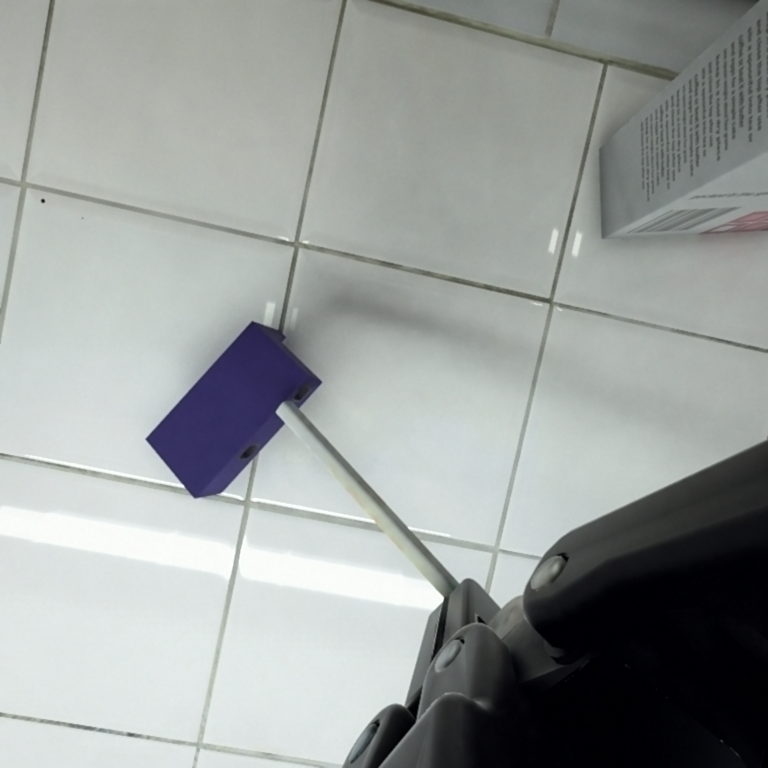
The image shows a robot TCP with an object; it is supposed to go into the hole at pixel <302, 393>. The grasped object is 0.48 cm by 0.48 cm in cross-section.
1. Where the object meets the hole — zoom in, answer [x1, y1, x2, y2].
[230, 350, 360, 480]
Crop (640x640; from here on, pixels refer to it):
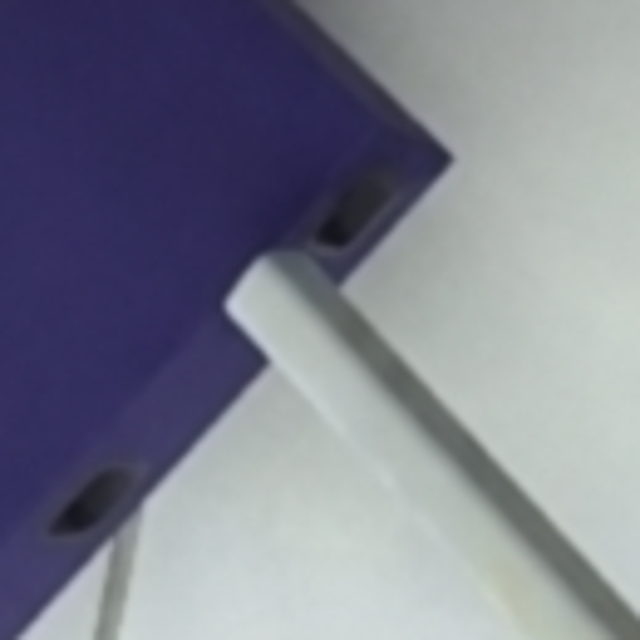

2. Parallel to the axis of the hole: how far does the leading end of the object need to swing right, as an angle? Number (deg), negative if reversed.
-1

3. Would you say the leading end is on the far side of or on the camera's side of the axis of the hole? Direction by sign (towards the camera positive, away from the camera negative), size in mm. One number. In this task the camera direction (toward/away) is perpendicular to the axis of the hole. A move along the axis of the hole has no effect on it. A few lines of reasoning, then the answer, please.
Leading end at (267, 281), hole at (357, 213)
Gap along the axis ≈ 2.7 mm
Pushed straight in, it lands at (238, 252)
Its miss has a component of 52.6 px towards the camera
Scale that way ≈ 5.99 px/mm
Offset = 52.6 / 5.99 = 8.8 mm
So: 8.8

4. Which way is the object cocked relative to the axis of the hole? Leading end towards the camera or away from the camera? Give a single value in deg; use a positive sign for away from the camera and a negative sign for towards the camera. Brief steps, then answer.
If it were straight, the object would be seen about 68° from end-on
It's seen about 62° from end-on
Its rear end leans 68 - 62 = 6° towards the camera, so its leading end points away from the camera
So: 6
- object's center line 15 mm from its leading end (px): (423, 452)
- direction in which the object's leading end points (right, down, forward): [-0.69, -0.64, 0.35]
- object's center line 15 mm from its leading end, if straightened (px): (435, 454)
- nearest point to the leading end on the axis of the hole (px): (384, 240)
